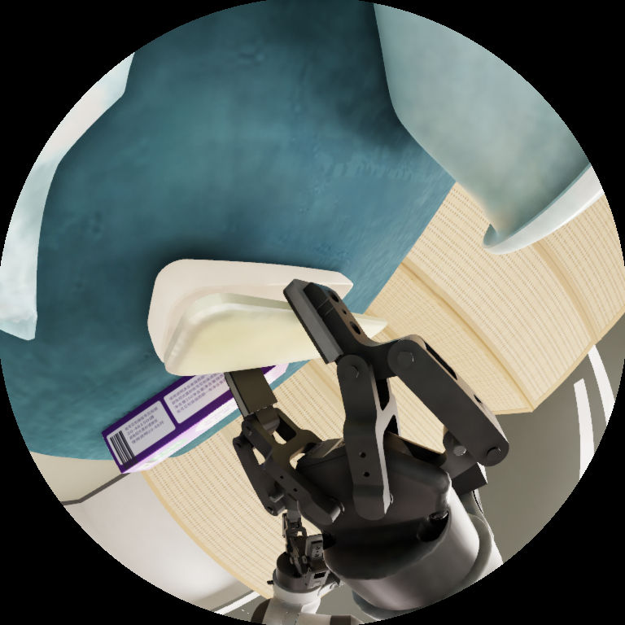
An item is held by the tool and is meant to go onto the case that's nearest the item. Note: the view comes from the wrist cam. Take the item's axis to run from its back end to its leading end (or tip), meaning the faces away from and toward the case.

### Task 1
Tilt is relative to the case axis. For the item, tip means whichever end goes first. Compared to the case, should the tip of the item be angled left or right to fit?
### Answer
Left.

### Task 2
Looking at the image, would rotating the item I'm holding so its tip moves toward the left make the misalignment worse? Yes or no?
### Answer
No

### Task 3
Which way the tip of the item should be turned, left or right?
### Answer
It should be turned to the left.

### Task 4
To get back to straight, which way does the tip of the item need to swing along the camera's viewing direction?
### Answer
Toward the camera
